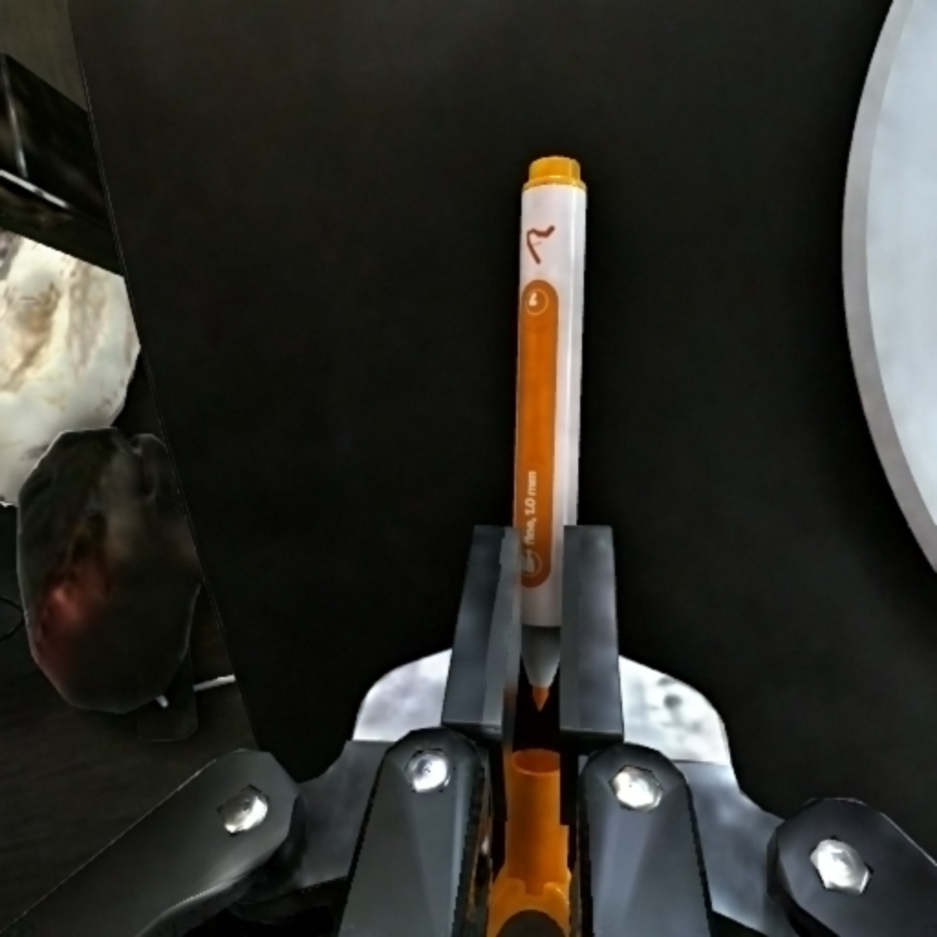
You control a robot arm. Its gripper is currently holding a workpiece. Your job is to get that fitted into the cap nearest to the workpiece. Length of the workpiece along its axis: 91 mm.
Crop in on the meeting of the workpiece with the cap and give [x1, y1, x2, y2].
[420, 540, 690, 810]
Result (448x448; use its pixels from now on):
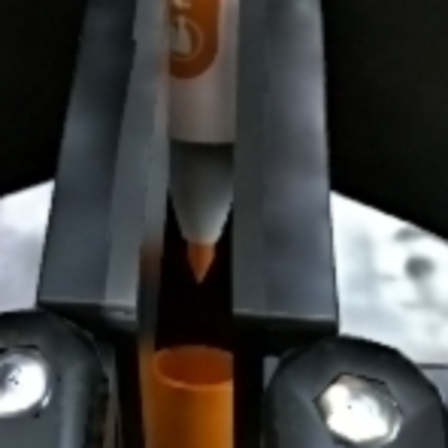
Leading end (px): (199, 285)
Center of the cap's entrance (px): (197, 366)
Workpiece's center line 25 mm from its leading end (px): (205, 42)
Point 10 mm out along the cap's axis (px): (199, 267)
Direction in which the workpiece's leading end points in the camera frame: [-0.02, 1.00, 0.04]
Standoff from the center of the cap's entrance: 7.3 mm
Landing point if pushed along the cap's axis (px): (197, 356)
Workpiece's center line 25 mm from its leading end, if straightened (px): (204, 41)

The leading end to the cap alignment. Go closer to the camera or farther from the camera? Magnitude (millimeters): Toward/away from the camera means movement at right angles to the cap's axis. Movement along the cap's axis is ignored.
Closer, 2.3 mm

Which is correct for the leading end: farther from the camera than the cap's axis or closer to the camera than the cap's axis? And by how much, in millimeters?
Farther, 2.3 mm
